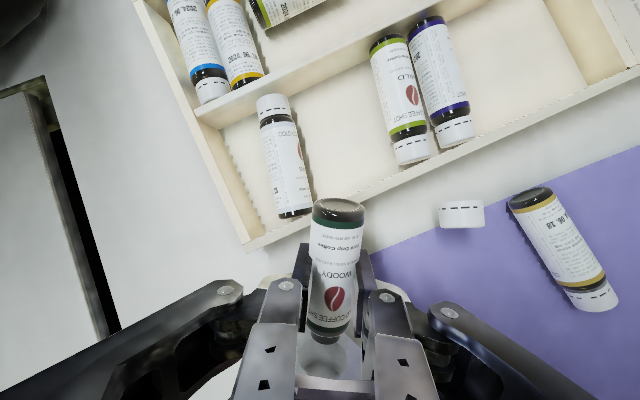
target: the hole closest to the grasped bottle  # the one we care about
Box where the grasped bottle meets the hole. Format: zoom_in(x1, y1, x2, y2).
zoom_in(200, 120, 480, 400)
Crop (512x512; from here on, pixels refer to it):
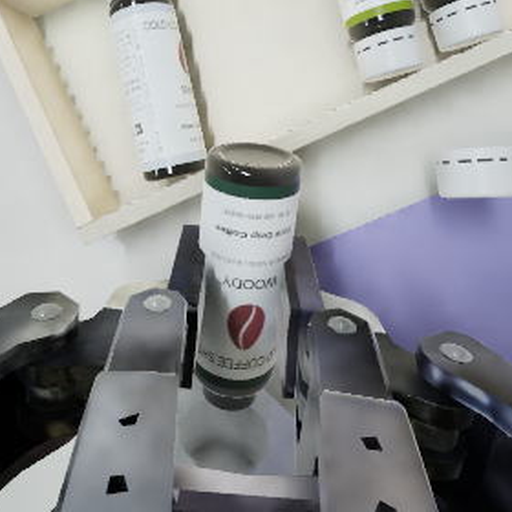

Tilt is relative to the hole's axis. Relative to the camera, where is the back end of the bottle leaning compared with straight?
Toward the camera

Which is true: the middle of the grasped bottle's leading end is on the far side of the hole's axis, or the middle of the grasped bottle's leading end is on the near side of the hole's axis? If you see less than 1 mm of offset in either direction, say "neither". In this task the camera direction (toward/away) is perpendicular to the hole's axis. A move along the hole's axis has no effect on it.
Far side

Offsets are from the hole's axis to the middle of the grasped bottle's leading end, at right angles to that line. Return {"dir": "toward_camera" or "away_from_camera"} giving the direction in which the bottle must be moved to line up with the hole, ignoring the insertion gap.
{"dir": "toward_camera"}

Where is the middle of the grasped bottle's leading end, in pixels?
(229, 387)

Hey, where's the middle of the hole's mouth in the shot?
(224, 432)

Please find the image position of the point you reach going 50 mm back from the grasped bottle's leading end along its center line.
(246, 229)

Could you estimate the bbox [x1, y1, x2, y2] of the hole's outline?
[179, 397, 269, 473]

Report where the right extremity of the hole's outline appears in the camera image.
(269, 439)

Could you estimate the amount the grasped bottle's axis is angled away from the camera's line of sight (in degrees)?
46°

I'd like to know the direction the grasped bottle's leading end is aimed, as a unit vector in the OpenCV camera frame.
[-0.08, 0.95, 0.29]

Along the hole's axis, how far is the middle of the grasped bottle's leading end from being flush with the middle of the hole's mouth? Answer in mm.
9.1 mm

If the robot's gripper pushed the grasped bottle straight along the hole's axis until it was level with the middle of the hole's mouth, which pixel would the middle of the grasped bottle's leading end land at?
(226, 413)

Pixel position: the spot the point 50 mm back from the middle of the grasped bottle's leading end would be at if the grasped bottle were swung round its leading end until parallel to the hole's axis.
(247, 226)
